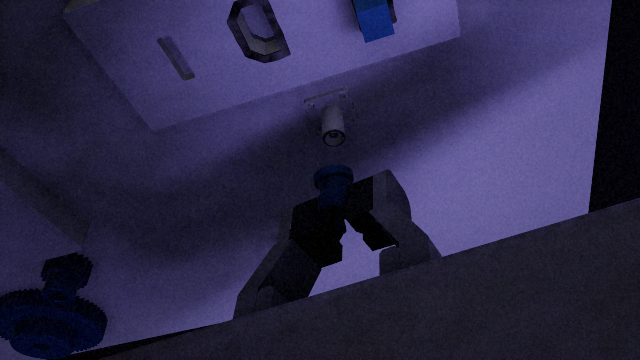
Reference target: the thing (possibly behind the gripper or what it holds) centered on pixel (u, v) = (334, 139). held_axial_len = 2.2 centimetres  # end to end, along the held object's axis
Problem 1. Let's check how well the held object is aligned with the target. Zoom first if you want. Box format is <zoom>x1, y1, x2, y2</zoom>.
<zoom>250, 120, 400, 270</zoom>
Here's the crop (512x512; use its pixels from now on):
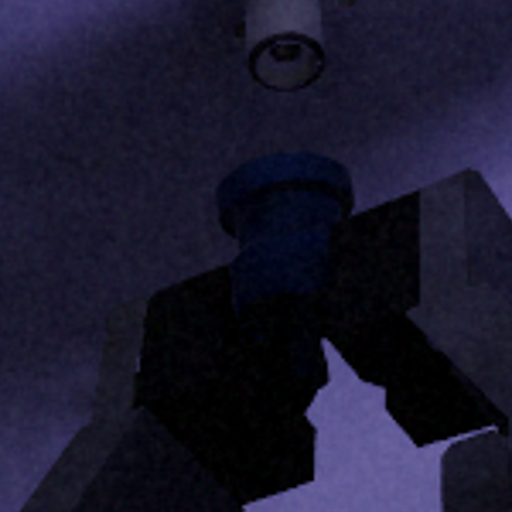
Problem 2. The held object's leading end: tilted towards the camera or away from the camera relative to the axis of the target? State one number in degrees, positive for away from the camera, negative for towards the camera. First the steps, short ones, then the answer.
If it were straight, the held object would be seen about 46° from end-on
It's seen about 59° from end-on
Its rear end leans 59 - 46 = 13° away from the camera, so its leading end points towards the camera
So: -13
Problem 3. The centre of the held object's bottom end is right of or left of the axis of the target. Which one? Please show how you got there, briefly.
Leading end at x=282, y=186, target at x=287, y=65
Gap along the axis ≈ 17.8 mm
Pushed straight on, it lands at x=272, y=66
Its miss has a component of 14.9 px left
Scale that way ≈ 9.31 px/mm
Offset = 14.9 / 9.31 = 1.6 mm
So: left
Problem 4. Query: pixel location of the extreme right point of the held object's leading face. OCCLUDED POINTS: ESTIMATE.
x=351, y=176
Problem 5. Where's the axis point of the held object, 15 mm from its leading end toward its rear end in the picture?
x=302, y=319
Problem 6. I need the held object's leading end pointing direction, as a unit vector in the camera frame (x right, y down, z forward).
[-0.11, -0.86, 0.50]
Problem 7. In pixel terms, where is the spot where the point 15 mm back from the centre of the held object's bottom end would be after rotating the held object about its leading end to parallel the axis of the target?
x=293, y=301
